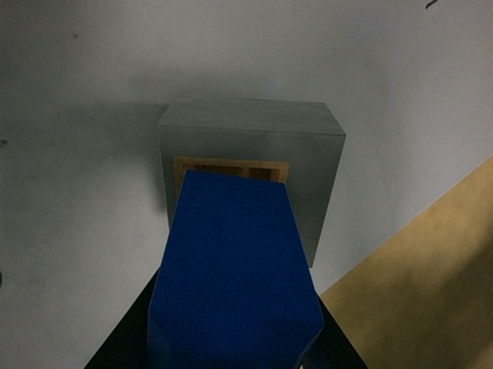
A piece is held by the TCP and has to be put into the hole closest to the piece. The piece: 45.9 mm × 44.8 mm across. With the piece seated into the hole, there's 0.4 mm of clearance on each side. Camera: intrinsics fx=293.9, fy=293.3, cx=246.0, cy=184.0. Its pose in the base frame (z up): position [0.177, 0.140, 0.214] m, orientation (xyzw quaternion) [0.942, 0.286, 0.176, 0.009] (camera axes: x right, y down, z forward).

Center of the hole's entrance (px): (229, 204)
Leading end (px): (228, 214)
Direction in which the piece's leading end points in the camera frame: [-0.04, -0.54, 0.84]
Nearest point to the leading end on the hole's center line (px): (229, 214)
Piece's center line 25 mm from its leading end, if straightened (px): (225, 251)
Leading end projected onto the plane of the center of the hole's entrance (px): (229, 204)

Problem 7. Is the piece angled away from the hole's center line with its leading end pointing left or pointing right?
Left

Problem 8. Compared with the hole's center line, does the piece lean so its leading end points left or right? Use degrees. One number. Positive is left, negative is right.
+3

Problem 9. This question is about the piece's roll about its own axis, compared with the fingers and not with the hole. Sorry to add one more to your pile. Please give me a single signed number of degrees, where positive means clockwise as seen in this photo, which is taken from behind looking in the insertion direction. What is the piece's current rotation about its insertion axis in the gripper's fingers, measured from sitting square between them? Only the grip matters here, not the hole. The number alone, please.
9

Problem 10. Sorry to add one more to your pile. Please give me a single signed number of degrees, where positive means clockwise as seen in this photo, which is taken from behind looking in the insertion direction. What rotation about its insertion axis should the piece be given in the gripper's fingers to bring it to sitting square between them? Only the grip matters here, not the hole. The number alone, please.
-9

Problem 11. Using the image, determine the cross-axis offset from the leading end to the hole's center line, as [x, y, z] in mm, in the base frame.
[0.1, 0.0, 0.0]

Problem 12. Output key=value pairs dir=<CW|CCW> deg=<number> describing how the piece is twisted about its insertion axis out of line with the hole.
dir=CW deg=8

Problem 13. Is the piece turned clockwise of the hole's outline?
Yes.

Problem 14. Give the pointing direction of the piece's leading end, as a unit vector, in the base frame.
[-0.04, 0.50, -0.87]

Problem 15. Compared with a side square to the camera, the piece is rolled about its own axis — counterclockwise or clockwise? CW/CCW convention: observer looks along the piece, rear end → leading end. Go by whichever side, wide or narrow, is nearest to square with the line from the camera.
Clockwise
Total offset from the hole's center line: 0.1 mm
